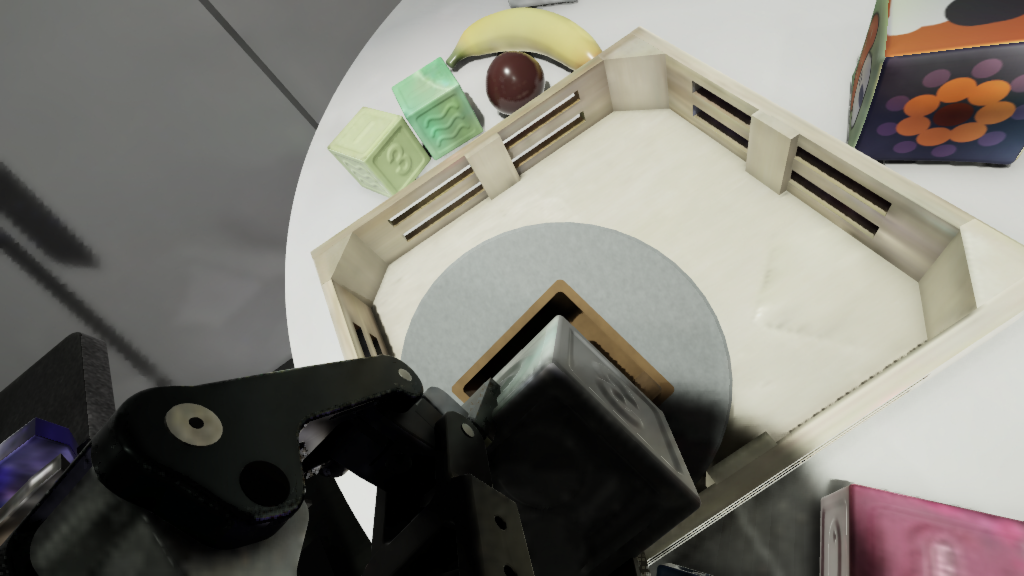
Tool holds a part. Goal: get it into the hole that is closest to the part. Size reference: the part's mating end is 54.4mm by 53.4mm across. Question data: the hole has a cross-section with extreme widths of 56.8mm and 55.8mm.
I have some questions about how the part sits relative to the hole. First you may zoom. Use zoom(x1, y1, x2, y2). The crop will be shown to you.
zoom(310, 146, 740, 576)
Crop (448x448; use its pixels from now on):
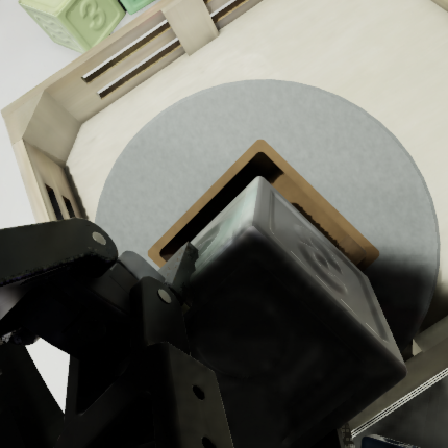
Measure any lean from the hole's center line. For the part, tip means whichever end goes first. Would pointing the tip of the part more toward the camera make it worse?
Yes
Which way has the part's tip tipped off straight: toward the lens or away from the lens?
Toward the lens, by 2°.
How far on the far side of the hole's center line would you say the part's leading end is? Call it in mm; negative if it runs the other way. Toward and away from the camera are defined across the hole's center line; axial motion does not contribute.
5
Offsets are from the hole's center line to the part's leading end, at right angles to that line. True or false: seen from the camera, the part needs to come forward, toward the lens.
True
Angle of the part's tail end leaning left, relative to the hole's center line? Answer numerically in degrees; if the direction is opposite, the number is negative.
2
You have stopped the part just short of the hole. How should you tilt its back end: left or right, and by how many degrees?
Right, 2°
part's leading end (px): [260, 276]
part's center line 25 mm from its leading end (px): [257, 310]
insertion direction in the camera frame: [0.09, -0.13, 0.99]
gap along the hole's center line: 10 mm
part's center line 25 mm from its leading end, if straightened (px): [260, 307]
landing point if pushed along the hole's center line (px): [260, 265]
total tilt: 3 deg
